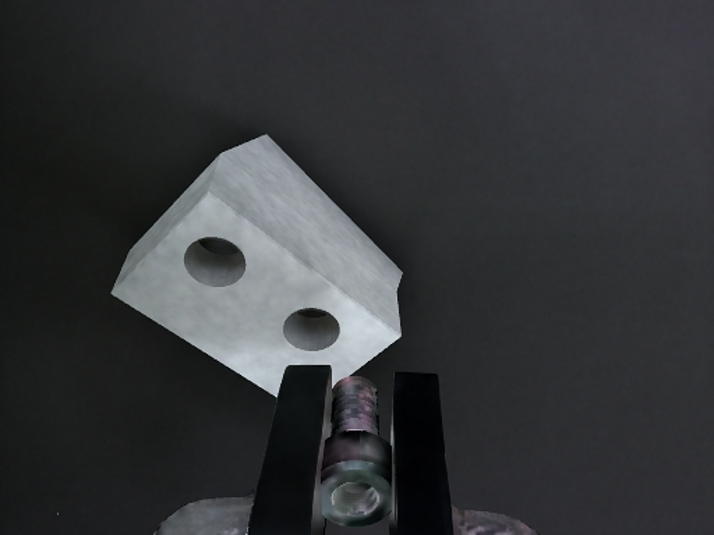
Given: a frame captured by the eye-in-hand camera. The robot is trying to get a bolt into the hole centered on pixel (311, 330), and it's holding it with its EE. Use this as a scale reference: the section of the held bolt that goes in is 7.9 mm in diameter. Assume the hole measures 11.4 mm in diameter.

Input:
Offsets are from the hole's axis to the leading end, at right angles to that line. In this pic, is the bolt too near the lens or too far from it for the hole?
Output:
Too near
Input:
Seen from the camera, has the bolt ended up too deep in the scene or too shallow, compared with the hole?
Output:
Too shallow
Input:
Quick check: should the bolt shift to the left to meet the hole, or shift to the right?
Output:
It should shift to the left.
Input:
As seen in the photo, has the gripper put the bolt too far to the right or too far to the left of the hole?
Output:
It has put it too far to the right.
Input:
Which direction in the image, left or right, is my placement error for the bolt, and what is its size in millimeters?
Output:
Right, 8 mm
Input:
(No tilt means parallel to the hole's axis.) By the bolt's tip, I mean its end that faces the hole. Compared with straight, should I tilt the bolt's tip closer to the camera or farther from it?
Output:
Closer to the camera.
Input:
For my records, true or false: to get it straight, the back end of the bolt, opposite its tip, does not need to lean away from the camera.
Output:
False
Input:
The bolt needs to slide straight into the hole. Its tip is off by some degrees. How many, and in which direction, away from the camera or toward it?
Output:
8 degrees, away from the camera.
